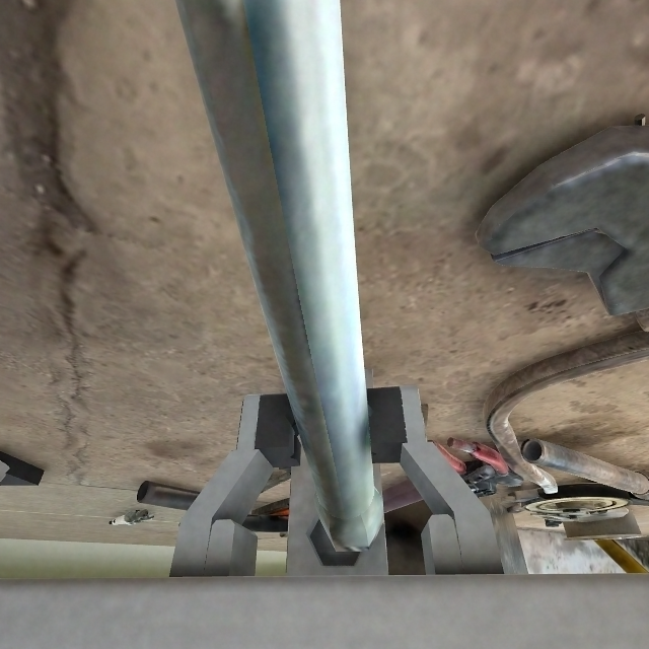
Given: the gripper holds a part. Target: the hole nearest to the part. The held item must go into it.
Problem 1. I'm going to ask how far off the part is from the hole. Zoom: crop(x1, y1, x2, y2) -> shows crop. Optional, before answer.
crop(230, 370, 460, 600)
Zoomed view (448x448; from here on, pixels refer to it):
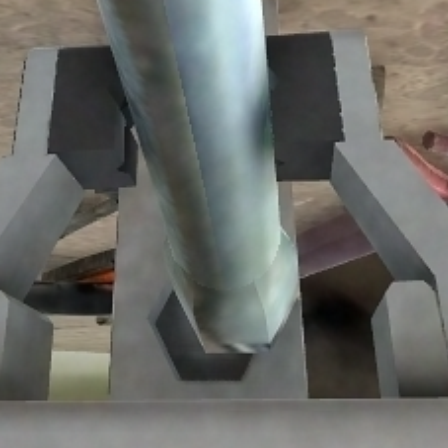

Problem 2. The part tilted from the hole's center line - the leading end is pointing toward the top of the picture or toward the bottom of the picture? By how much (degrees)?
13 degrees down

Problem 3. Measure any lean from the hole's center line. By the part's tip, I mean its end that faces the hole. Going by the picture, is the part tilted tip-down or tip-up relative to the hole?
tip-down

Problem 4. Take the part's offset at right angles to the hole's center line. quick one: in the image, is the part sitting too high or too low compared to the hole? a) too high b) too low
a
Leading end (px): (237, 295)
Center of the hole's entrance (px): (208, 317)
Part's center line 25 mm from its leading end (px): (228, 244)
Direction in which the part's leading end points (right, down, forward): [0.12, 0.75, 0.65]

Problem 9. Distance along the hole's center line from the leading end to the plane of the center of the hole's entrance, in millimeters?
Unclear when looking along the axis: about 10 to 32 mm. A look from the side would settle it.
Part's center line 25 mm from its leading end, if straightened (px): (229, 275)
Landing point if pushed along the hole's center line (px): (244, 312)
